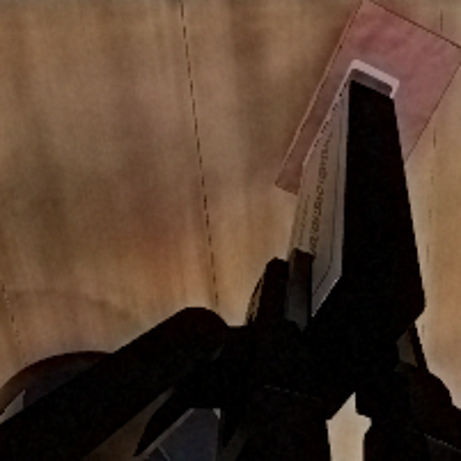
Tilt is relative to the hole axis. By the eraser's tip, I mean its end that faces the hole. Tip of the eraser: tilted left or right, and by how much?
Right by 3.9°
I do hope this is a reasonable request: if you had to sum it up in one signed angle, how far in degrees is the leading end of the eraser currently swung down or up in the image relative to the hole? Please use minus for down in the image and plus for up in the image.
+13.3°
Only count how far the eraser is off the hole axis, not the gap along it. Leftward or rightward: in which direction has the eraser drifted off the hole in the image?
Leftward
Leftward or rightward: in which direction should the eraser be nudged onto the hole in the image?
Rightward
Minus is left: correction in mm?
3.4 mm
